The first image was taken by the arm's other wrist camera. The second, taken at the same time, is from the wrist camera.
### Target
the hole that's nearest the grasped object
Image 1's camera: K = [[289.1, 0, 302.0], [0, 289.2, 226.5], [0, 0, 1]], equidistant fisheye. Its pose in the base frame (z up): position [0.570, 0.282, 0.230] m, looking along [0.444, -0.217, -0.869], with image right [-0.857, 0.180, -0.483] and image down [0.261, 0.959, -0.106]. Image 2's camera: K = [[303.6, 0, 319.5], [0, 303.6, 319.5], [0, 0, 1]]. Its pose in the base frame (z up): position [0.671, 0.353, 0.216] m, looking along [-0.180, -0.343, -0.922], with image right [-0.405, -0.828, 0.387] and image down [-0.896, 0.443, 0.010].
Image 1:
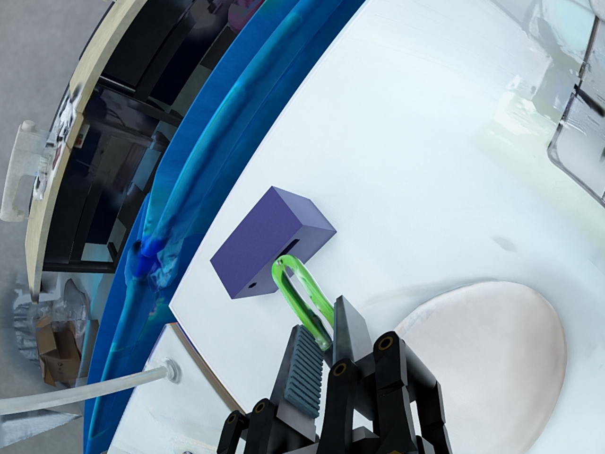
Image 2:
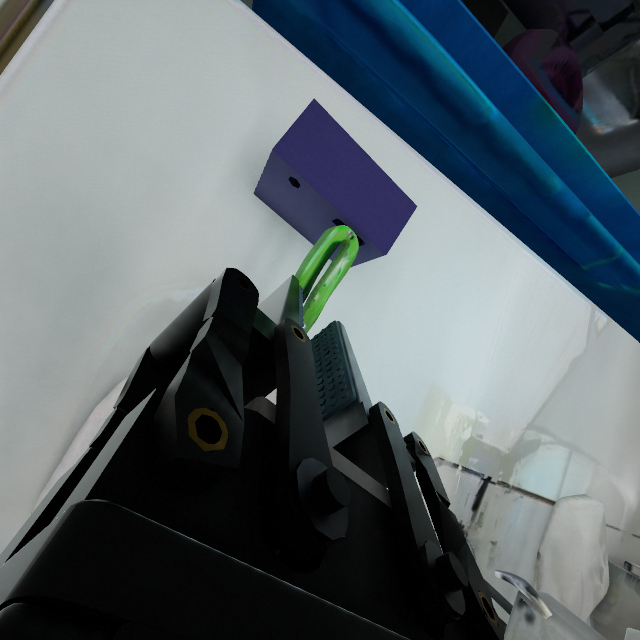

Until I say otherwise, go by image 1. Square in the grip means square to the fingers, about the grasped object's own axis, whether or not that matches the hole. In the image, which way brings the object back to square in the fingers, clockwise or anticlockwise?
anticlockwise
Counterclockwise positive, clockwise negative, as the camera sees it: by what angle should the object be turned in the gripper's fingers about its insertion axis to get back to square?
8.0°
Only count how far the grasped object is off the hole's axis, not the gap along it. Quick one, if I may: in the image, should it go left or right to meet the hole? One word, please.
right
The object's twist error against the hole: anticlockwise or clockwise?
The twist error is clockwise.
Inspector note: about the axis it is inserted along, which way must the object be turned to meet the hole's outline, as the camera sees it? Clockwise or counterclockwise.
counterclockwise
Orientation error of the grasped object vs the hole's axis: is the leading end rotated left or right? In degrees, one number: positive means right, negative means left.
1.3
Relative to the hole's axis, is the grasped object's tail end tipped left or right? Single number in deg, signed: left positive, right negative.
1.3
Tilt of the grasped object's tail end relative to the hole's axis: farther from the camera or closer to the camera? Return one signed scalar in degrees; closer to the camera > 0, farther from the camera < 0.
3.1
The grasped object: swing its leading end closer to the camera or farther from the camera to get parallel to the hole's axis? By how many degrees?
3.1 degrees closer
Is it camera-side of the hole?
Yes.
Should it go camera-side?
No.
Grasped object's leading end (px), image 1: (279,259)
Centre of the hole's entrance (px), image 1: (286,250)
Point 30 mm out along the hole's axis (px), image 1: (310,282)
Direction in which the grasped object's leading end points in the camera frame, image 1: [-0.54, -0.71, 0.45]
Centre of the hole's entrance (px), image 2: (349,232)
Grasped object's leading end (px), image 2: (349,231)
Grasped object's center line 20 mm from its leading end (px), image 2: (332,258)
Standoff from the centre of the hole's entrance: 6.3 mm
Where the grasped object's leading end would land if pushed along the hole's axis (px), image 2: (355,223)
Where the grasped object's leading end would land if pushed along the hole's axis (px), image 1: (274,252)
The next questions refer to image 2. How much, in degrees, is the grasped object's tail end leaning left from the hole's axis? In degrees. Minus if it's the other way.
-1.0
